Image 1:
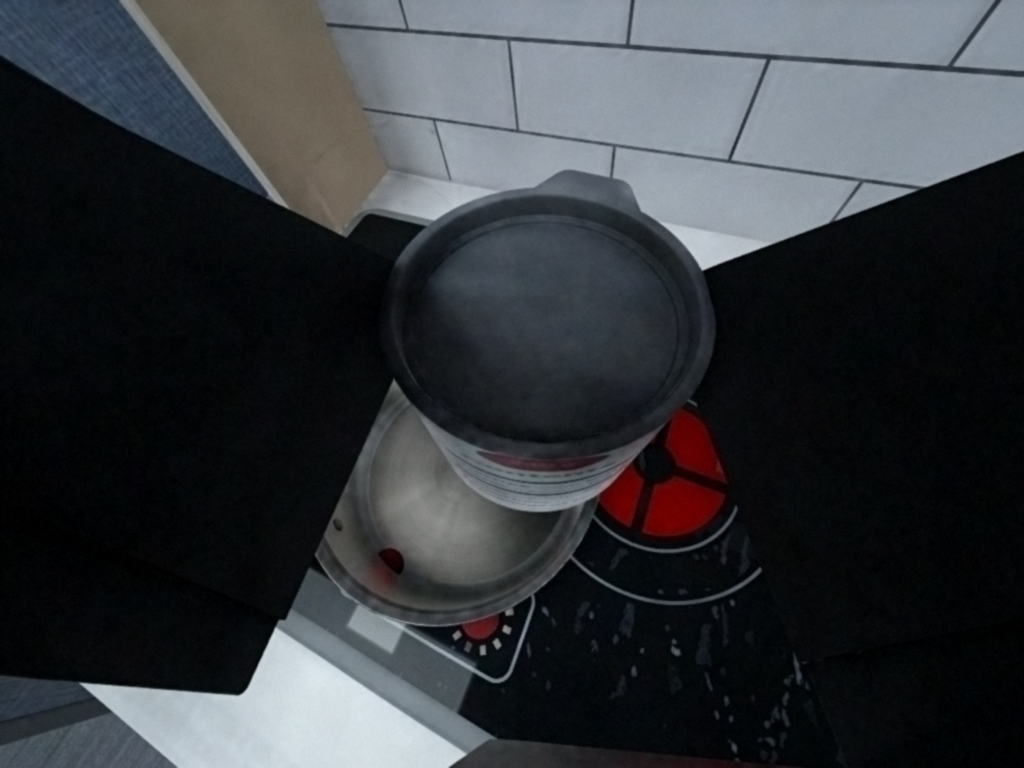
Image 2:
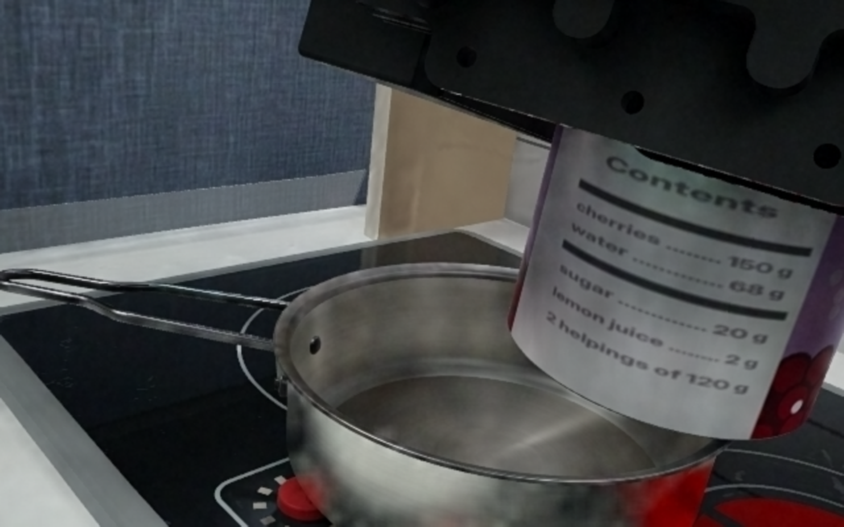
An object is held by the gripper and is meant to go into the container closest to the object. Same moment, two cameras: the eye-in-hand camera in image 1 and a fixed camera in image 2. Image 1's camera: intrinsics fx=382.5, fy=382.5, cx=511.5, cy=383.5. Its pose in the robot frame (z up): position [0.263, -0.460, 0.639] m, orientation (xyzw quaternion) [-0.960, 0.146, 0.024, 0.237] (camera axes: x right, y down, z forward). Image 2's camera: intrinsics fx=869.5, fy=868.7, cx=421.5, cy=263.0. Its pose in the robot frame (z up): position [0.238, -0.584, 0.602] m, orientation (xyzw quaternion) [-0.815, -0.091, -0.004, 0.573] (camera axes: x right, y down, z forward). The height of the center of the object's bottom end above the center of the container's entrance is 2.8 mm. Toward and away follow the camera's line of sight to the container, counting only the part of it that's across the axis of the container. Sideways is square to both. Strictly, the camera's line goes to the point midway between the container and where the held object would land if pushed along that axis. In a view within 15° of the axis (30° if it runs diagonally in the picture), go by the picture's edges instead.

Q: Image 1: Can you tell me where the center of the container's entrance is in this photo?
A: (447, 446)

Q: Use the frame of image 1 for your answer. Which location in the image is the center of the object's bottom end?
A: (536, 408)

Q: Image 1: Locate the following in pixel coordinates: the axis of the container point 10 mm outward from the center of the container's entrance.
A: (438, 435)

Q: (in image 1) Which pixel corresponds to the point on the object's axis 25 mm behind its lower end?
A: (539, 370)

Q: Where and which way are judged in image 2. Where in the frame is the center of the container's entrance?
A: (507, 345)

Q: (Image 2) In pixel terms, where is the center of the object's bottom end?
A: (654, 353)

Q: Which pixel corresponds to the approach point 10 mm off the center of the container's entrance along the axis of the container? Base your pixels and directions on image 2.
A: (514, 303)

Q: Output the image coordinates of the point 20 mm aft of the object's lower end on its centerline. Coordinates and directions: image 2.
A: (682, 267)

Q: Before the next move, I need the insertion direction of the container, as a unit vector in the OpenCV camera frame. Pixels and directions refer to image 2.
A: [-0.11, 0.93, 0.34]

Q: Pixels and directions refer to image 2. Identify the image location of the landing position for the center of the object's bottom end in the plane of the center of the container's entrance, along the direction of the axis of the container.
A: (651, 365)

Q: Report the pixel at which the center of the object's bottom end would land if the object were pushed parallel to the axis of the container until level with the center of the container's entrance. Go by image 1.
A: (537, 411)

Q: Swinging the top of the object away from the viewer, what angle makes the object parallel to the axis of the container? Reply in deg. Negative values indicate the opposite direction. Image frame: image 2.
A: 0.8

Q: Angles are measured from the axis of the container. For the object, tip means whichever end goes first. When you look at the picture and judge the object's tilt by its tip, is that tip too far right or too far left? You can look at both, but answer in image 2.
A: The tip is too far left.

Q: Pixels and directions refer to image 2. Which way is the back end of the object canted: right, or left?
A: It's canted right.
